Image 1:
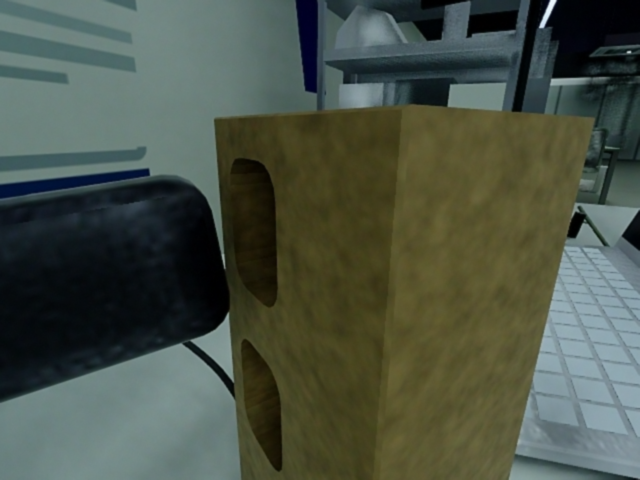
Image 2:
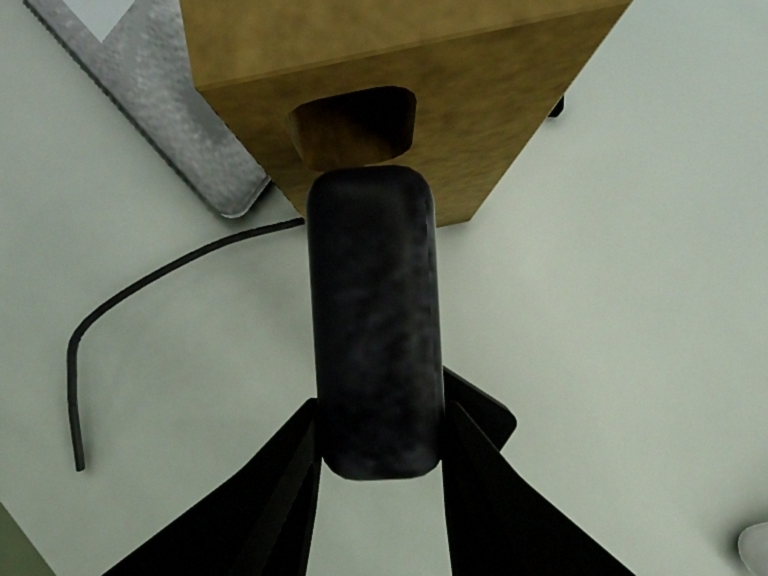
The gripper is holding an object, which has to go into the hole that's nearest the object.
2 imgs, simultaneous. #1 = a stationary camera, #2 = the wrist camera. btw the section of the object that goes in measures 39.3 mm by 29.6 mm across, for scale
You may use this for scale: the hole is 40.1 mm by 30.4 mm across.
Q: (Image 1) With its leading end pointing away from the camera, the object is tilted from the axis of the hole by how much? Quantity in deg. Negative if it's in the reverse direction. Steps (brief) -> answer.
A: If it were straight, the object would be seen about 74° from end-on
It's seen about 85° from end-on
Its back end leans 85 - 74 = 11° farther from the camera, so its leading end points closer to the camera
Answer: -11
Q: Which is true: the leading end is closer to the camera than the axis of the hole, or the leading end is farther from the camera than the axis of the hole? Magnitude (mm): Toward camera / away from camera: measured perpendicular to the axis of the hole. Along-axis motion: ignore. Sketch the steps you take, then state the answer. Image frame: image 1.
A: Image 1: leading end at [217, 245], hole at [251, 232]
Image 2: leading end at [370, 177], hole at [355, 136]
Let g be the gap along the axis, d the offset away from image 1's camera, and s the offset downward in image 1
s ≈ 2.2 mm
In image 1 it looks 9.4 mm out along the axis: 0.93 g + 0.37 d = 9.4
In image 2 it looks 1.6 mm across the axis (right is positive): -0.95 d + 0.31 s = 1.6
Solving: g = 10.5 mm, d = -1.0 mm
Answer: 1.0 mm closer
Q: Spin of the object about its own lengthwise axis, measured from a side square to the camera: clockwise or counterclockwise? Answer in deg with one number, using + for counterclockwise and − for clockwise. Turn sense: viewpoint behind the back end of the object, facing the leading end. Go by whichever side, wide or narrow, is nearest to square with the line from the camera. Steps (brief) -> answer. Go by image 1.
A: Across its leading end, its midline runs from [204, 187] to [228, 297]
Square to the camera, that would run from [202, 188] to [231, 302]
So it's rolled about 19° clockwise
Answer: -19
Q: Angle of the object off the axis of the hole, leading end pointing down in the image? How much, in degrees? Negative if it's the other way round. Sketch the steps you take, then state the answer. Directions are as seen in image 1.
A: Leading end at [217, 245]
30 mm back along its center line: [86, 277]
If it were straight, that would be at [79, 269]
The difference has a component of 9.7 px down in the image
At about 4.48 px/mm, that's 9.7 / 4.48 = 2.2 mm
Its back end leans asin(2.2 / 30) = 4° that way, so its leading end points up in the image
Answer: -4
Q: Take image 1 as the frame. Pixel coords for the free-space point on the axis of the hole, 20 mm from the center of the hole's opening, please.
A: [176, 243]
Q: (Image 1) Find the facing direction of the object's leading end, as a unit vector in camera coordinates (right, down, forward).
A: [0.90, -0.24, 0.37]
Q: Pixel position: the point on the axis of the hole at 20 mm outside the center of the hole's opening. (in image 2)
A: [370, 213]
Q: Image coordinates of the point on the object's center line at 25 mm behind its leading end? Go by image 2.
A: [375, 276]
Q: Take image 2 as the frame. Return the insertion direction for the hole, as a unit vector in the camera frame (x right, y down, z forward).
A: [-0.20, -0.98, 0.09]
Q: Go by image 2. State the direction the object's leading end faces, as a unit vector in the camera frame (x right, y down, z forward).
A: [-0.05, -1.00, -0.04]
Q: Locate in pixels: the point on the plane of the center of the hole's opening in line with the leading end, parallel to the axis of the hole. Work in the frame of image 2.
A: [361, 138]
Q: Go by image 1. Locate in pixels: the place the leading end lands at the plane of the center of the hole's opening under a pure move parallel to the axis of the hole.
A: [254, 239]
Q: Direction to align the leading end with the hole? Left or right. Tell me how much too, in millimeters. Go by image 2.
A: 1.6 mm left
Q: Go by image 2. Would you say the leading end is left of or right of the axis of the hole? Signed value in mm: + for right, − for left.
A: +1.6
